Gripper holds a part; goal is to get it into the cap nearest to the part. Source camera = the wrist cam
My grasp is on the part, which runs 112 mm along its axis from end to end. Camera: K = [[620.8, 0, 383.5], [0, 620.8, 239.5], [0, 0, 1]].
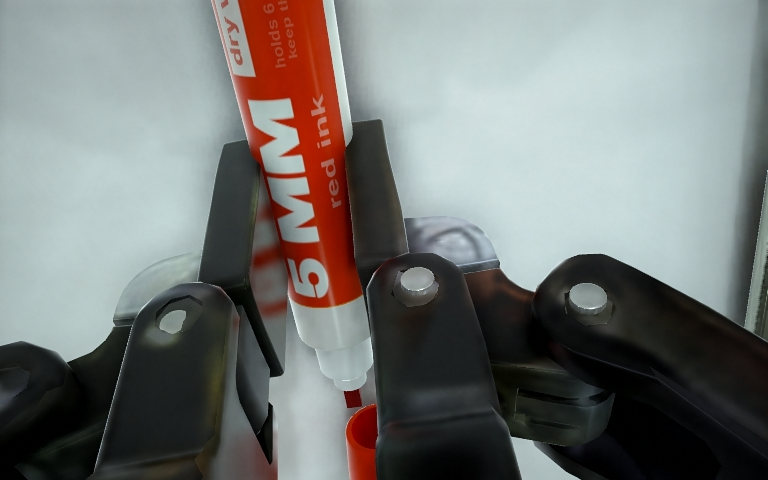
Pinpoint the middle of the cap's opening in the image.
[378, 427]
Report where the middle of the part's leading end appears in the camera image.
[354, 402]
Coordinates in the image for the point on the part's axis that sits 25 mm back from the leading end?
[335, 308]
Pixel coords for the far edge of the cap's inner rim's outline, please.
[374, 407]
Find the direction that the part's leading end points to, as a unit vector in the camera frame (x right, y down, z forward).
[0.12, 0.86, 0.50]
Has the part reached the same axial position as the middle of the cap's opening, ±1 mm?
No
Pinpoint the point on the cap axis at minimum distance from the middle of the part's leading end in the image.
[373, 398]
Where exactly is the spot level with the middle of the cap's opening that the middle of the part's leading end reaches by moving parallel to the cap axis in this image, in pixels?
[360, 430]
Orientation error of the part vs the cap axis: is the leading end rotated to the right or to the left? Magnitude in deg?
0°
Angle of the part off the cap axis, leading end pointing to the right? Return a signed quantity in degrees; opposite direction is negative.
0
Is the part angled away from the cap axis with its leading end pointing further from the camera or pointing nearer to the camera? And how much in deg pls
Nearer, 1°
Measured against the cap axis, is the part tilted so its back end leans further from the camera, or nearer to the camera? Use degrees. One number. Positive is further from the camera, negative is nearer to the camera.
1
